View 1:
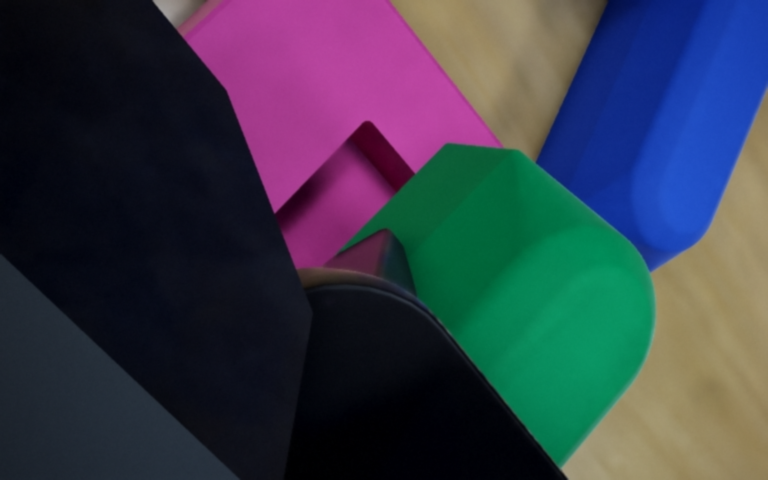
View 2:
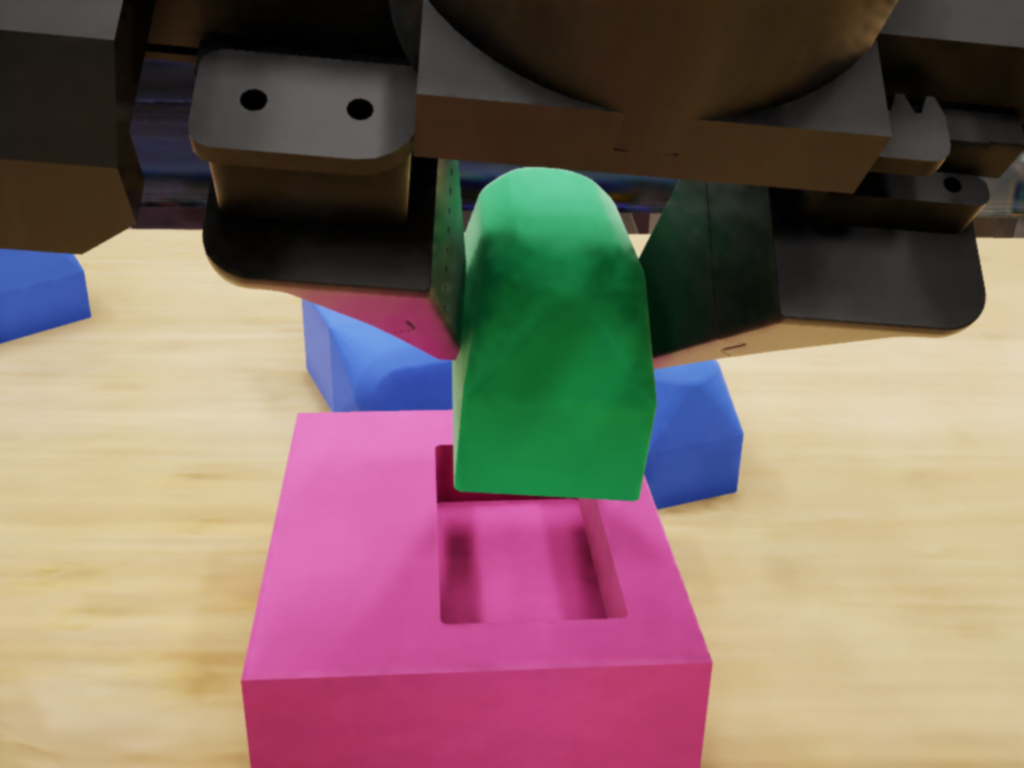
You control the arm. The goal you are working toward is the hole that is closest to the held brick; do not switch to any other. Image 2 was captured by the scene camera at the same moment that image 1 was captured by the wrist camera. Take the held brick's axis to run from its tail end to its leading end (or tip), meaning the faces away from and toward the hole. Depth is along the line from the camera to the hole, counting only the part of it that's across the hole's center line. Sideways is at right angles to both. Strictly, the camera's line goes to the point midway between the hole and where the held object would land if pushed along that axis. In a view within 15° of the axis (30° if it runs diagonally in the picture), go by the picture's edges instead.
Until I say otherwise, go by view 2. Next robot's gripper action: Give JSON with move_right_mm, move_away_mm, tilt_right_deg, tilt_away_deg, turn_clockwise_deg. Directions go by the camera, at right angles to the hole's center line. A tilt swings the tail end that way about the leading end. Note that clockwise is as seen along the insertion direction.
{"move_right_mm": -2.2, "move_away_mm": 2.5, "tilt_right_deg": -5, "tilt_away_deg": 2, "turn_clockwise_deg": -1}
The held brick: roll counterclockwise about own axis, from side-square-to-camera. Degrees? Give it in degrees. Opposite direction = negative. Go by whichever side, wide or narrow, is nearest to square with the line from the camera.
7.6
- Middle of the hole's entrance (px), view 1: x=308, y=305
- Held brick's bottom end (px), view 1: x=370, y=347
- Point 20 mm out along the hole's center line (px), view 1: x=352, y=320
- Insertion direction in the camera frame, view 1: [-0.44, -0.06, 0.90]
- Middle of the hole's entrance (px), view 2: x=519, y=520
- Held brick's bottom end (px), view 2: x=534, y=404
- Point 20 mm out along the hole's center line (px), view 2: x=521, y=435
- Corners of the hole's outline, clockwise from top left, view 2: x=434, y=445, x=580, y=441, x=629, y=617, x=440, y=624
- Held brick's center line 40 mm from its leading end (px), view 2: x=559, y=207
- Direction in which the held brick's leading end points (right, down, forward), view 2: [-0.10, 0.88, 0.46]
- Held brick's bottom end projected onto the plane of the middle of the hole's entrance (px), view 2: x=530, y=527
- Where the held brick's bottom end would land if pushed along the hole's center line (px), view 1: x=306, y=323
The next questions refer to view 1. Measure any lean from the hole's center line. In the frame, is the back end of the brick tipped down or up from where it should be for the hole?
down
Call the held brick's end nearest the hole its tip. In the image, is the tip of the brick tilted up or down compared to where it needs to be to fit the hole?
up
